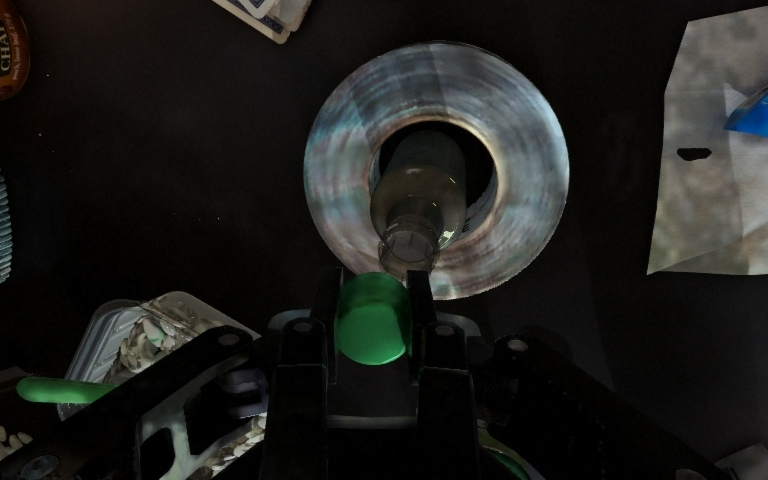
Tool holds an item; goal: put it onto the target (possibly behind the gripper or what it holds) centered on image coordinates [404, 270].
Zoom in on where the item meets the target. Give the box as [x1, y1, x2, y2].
[300, 250, 470, 420]
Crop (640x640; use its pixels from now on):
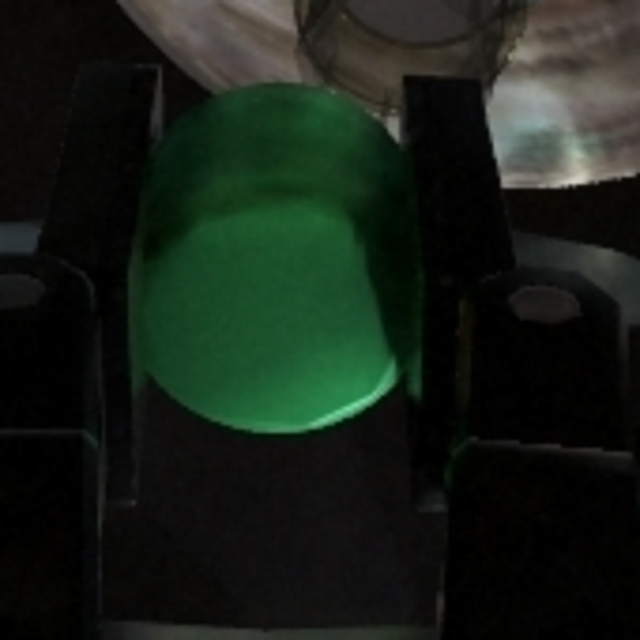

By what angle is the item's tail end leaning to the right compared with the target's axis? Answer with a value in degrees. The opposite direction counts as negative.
9

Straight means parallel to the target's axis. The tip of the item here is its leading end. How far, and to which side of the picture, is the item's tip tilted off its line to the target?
9° to the left
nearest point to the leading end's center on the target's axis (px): [369, 179]
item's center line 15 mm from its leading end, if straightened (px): [250, 288]
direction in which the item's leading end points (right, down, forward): [-0.01, -0.42, 0.91]

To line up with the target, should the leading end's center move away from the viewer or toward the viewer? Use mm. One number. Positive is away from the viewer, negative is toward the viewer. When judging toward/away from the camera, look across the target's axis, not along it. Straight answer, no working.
-5
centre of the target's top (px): [392, 75]
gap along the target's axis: 22 mm
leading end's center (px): [278, 200]
